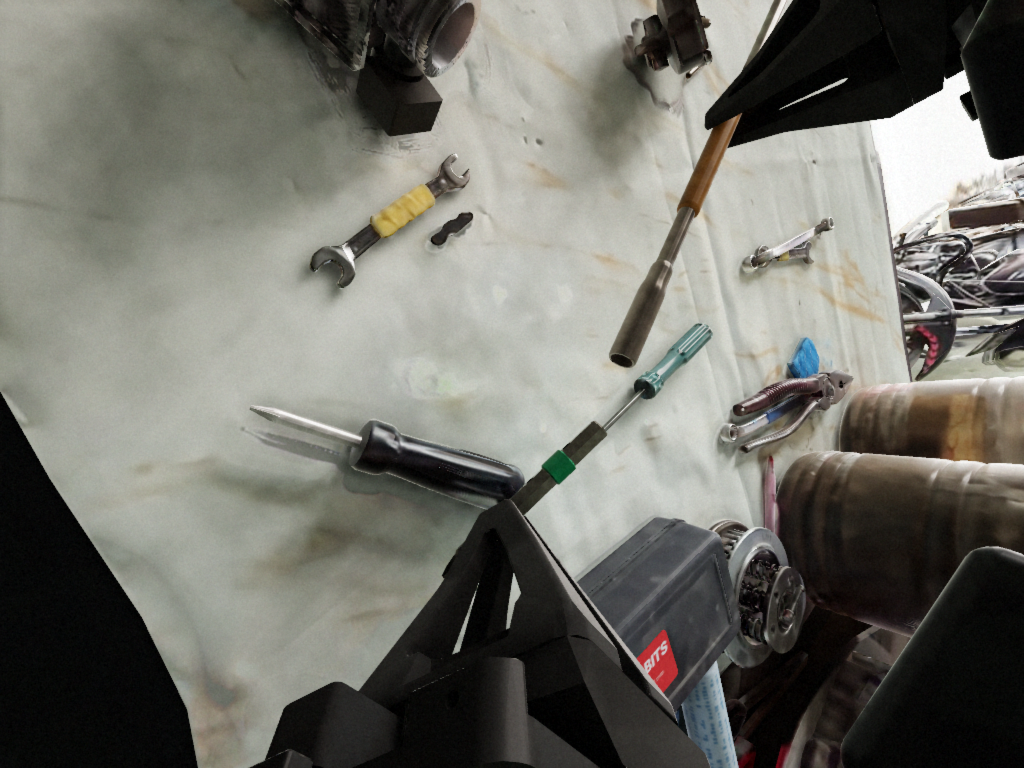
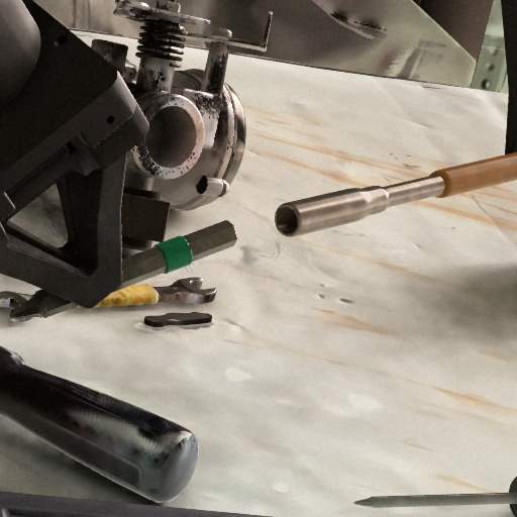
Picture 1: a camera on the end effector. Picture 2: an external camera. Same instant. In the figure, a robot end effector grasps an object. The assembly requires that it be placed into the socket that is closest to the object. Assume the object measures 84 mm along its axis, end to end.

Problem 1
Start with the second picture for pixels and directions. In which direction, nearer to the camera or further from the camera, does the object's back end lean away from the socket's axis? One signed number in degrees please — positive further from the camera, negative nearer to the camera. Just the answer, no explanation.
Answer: +21
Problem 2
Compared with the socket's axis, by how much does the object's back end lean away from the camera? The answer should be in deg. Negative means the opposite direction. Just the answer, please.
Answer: +21
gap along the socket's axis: 32 mm
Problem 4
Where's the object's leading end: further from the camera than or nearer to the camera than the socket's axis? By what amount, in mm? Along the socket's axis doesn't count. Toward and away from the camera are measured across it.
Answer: nearer, 3 mm
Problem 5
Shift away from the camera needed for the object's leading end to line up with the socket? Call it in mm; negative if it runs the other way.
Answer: +3
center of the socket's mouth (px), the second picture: (286, 220)
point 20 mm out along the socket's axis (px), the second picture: (248, 229)
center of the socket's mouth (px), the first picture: (621, 360)
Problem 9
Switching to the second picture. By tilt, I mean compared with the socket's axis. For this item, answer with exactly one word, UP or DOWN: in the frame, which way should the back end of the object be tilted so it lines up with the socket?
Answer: UP
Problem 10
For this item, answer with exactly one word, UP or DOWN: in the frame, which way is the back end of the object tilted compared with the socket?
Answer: DOWN
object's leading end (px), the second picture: (232, 232)
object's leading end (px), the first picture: (600, 427)
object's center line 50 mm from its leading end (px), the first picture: (509, 513)
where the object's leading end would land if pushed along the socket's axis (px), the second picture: (292, 217)
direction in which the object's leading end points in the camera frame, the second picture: [0.84, -0.33, 0.43]
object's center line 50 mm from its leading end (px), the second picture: (102, 281)
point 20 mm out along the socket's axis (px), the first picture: (603, 400)
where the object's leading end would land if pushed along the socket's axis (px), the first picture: (628, 363)
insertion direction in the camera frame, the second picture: [0.66, -0.17, 0.73]
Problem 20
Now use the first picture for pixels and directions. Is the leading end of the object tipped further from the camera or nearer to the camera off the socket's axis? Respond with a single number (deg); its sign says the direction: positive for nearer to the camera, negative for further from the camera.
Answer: +4
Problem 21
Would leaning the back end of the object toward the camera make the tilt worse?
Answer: No
